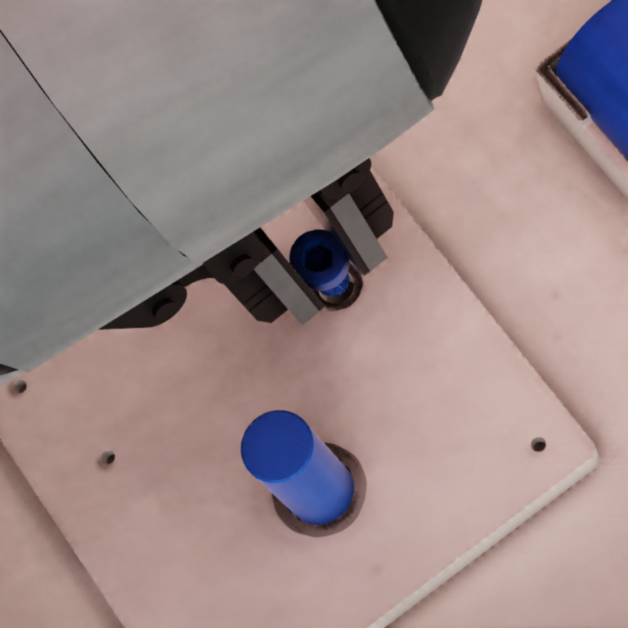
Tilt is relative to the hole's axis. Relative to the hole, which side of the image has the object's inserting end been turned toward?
Left

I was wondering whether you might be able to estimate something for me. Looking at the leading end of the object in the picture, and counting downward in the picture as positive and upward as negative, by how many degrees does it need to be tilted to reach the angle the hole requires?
+9°

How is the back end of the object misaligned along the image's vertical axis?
Tilted down
